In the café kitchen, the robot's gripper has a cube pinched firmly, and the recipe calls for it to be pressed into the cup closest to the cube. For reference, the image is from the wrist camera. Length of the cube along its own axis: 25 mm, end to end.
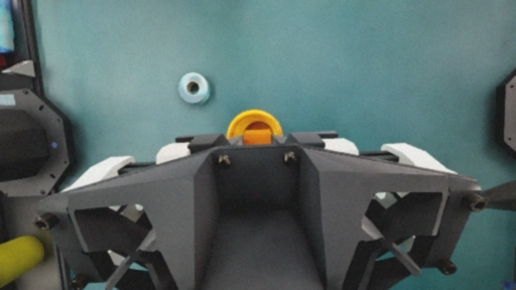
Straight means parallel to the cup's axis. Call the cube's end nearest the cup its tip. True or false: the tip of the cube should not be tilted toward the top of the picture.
True

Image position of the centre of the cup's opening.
(254, 138)

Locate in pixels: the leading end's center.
(258, 141)

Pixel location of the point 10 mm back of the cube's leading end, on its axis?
(257, 143)

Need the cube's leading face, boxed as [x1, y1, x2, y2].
[245, 129, 270, 153]

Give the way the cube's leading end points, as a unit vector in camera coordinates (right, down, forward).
[0.02, -0.21, 0.98]

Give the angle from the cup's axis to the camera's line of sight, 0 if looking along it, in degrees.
6

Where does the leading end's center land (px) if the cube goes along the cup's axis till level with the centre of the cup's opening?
(258, 141)

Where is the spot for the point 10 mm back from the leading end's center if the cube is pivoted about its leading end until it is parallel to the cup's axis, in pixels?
(257, 142)

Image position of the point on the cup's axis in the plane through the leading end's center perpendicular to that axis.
(253, 139)
